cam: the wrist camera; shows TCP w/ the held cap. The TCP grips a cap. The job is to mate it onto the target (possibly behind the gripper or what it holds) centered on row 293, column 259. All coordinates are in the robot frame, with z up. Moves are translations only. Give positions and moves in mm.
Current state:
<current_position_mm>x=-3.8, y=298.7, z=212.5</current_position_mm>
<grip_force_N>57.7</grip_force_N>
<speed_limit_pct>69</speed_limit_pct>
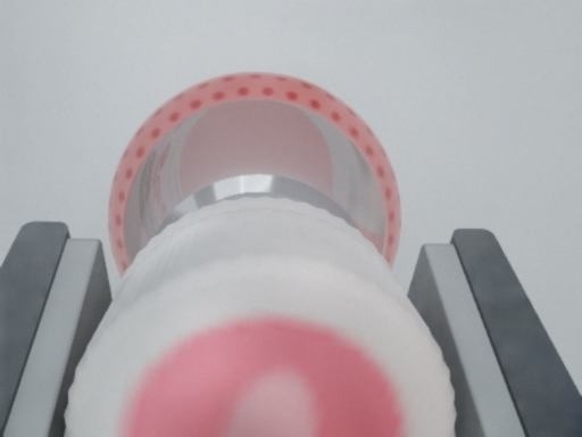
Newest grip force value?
57.7 N
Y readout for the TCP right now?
298.7 mm
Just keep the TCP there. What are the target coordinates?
x=-3.8, y=298.7, z=212.5
